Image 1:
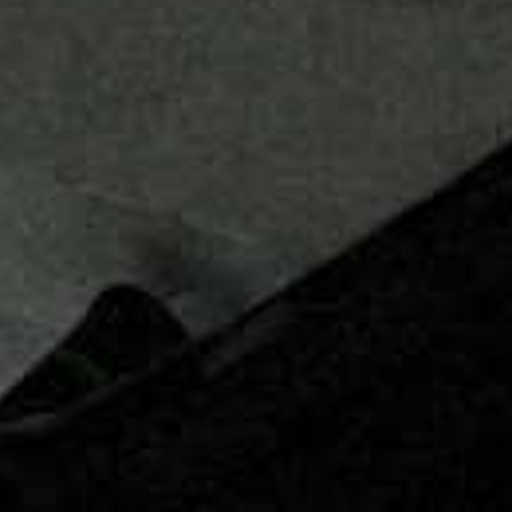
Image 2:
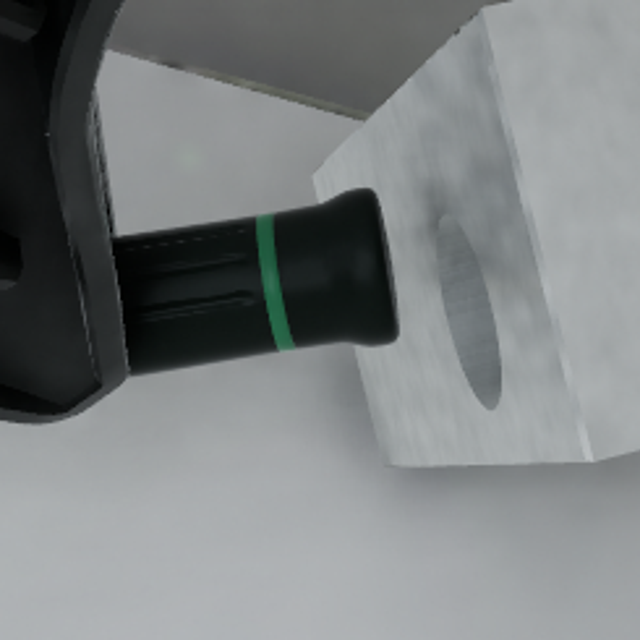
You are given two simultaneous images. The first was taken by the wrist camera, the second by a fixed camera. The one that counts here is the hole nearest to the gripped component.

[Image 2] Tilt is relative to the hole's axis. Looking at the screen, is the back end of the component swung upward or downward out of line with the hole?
upward

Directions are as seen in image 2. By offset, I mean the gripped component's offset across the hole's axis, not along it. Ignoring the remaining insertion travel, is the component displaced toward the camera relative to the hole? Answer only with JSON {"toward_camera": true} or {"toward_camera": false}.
{"toward_camera": false}

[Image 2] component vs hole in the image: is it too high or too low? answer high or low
high

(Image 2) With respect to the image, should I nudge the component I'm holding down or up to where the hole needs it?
down

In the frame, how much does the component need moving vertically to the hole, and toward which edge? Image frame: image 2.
7 mm, toward the bottom edge

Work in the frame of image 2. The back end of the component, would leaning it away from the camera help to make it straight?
No

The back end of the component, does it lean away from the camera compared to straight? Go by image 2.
Yes
